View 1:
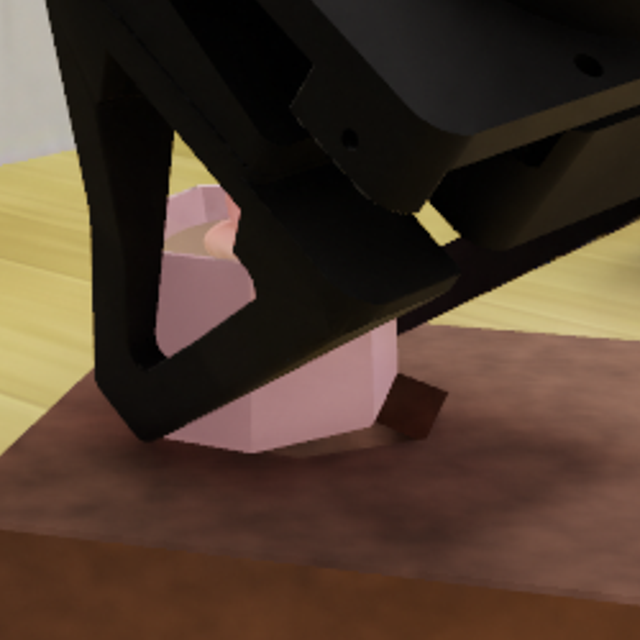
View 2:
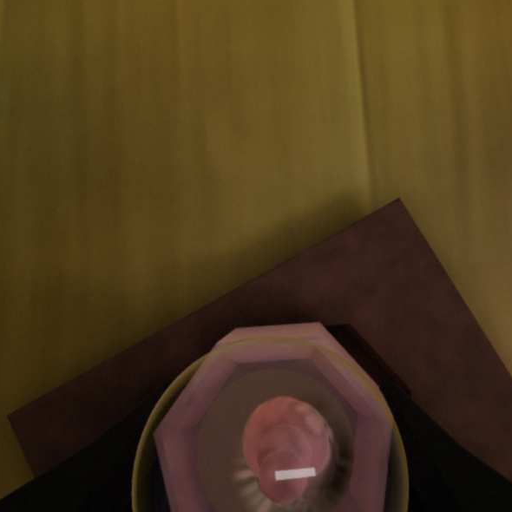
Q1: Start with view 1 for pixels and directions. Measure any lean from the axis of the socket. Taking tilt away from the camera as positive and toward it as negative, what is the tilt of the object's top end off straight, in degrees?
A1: -4°

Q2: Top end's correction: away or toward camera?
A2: away

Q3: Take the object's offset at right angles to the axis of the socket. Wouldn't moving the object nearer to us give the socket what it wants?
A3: No

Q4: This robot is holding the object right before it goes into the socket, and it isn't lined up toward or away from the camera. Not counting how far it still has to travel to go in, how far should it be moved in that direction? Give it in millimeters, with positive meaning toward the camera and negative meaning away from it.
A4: -4.0 mm

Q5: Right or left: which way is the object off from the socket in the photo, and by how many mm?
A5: Left, 6.9 mm

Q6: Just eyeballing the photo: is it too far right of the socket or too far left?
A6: It's too far left.

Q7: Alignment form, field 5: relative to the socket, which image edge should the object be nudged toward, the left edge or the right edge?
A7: Right edge

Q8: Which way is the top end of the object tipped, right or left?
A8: It's tipped left.

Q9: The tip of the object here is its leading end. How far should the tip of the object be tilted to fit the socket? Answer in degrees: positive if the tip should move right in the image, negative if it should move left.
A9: -3°

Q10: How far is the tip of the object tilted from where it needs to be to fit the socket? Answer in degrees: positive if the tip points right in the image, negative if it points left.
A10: +3°
